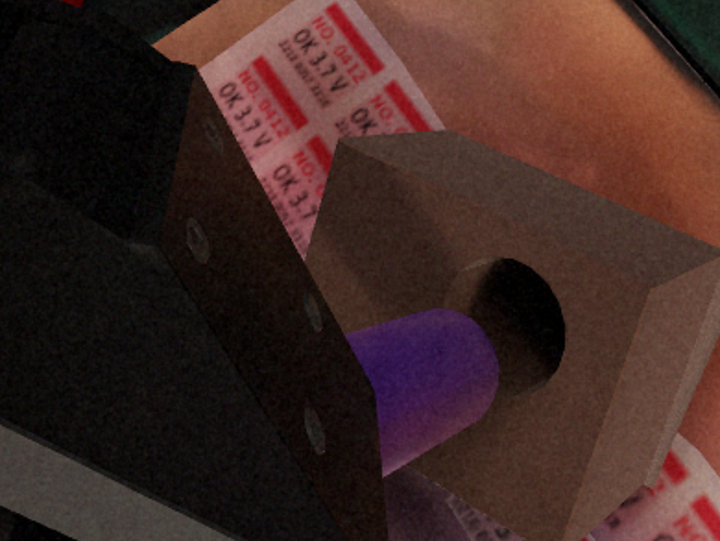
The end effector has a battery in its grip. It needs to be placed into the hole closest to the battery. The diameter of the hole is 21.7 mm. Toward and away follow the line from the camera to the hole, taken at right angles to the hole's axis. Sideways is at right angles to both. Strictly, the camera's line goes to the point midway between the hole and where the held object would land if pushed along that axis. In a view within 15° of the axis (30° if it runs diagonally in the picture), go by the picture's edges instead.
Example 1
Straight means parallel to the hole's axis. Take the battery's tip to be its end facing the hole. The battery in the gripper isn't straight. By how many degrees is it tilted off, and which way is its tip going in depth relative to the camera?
10.0°, tip away from the camera
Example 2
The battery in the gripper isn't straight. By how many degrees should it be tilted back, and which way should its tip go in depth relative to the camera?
10.0°, tip toward the camera
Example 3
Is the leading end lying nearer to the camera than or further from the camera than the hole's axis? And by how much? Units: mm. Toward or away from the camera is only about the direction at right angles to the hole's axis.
further, 6.5 mm
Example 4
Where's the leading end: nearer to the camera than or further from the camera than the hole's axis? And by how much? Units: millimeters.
further, 6.5 mm
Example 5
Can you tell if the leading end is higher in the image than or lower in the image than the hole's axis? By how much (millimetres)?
lower, 2.2 mm
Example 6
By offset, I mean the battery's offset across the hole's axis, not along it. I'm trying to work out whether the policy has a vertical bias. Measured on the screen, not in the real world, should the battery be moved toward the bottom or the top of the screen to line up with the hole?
Top
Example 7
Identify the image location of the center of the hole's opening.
x=501, y=327
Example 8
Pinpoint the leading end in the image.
x=444, y=368
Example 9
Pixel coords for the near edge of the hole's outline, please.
x=558, y=302
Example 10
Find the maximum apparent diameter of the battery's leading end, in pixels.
123 px
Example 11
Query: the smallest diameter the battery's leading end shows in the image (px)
109 px
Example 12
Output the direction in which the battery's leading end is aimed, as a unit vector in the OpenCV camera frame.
[0.33, 0.04, 0.94]
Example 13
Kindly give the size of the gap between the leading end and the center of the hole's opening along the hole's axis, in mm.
8.7 mm
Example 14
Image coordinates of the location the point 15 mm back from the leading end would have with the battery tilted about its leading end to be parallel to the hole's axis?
x=385, y=395
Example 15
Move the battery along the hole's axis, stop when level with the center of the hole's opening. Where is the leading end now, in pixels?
x=474, y=355
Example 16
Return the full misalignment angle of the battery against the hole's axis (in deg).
10.0°
